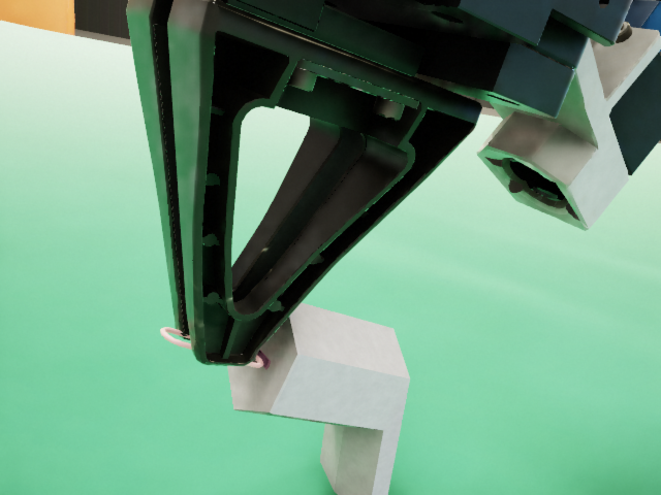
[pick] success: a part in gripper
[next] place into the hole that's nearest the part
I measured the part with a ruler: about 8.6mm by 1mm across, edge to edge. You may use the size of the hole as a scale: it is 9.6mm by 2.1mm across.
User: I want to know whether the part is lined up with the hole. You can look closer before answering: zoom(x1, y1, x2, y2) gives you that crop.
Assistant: zoom(110, 270, 300, 460)
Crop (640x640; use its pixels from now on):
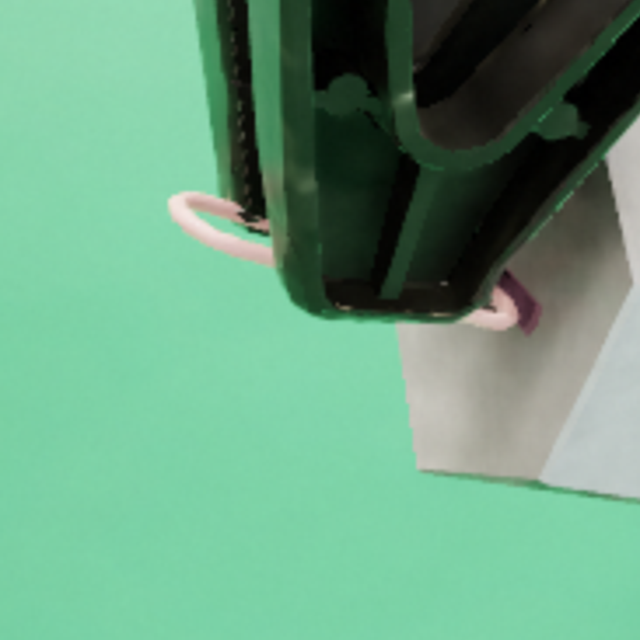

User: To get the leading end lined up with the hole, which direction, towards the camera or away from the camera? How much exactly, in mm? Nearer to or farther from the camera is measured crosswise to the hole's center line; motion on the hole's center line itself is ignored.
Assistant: 2.2 mm away

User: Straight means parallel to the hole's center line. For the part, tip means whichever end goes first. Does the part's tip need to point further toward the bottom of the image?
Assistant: No

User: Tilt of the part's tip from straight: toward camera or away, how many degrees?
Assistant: Away, 1.5°

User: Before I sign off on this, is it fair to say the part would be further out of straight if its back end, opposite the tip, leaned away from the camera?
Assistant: No

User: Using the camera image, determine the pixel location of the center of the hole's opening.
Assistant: (503, 286)

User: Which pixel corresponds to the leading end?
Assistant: (512, 307)

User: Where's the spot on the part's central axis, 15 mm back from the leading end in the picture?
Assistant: (340, 256)

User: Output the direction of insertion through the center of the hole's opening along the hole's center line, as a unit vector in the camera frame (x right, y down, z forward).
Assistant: [0.75, 0.27, 0.60]

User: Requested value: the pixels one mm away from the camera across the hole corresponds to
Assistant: 7.6

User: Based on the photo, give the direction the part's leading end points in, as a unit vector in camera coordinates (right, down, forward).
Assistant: [0.72, 0.33, 0.61]

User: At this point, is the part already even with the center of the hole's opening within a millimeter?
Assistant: yes

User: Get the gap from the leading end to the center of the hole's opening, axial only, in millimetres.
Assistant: 0.4

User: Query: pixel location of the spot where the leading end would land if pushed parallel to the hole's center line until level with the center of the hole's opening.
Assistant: (516, 308)
